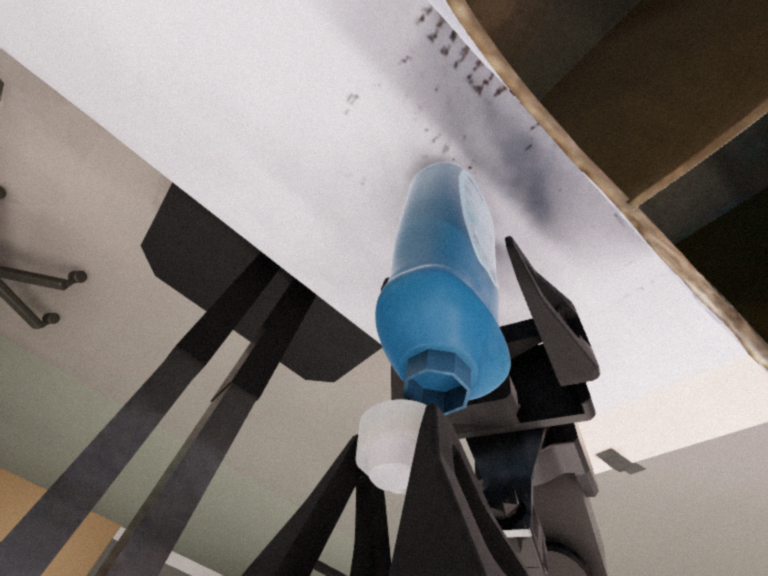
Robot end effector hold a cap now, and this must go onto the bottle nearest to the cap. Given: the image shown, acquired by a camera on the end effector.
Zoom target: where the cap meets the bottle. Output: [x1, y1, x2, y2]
[330, 350, 540, 560]
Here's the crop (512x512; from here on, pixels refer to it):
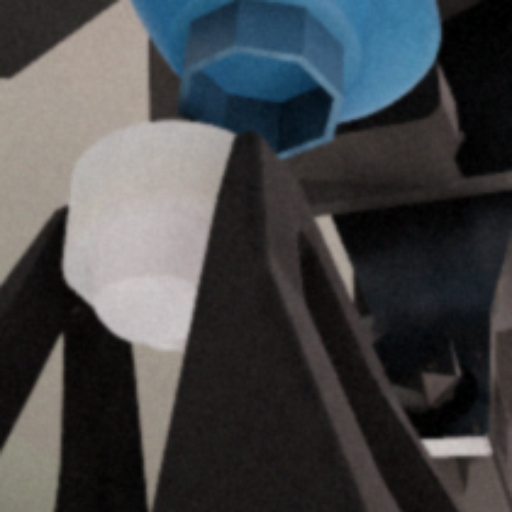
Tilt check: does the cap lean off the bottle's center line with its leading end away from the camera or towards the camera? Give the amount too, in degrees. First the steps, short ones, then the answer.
If it were straight, the cap would be seen about 55° from end-on
It's seen about 55° from end-on
Its rear end leans 55 - 55 = 0°
Answer: 0 degrees
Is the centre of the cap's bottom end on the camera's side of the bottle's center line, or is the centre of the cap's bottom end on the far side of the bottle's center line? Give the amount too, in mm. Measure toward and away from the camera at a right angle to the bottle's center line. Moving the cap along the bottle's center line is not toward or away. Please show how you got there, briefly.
Leading end at [172, 186], bottle at [257, 105]
Gap along the axis ≈ 8.6 mm
Pushed straight on, it lands at [179, 141]
Its miss has a component of 48.3 px away from the camera
Scale that way ≈ 4.05 px/mm
Offset = 48.3 / 4.05 = 11.9 mm
Answer: 11.9 mm to the far side
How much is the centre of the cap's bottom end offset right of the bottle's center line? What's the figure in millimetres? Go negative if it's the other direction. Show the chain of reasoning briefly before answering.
Leading end at [172, 186], bottle at [257, 105]
Gap along the axis ≈ 8.6 mm
Pushed straight on, it lands at [179, 141]
Its miss has a component of 73.3 px left
Scale that way ≈ 6.28 px/mm
Offset = 73.3 / 6.28 = 11.7 mm
Answer: -11.7
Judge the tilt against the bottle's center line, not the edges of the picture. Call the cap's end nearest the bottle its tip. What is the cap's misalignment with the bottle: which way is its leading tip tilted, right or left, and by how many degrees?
Left, 9 degrees
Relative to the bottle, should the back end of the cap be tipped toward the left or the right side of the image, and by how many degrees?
Toward the left side, 9 degrees
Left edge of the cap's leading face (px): [71, 183]
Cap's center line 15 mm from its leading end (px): [174, 277]
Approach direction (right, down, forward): [0.17, -0.56, 0.81]
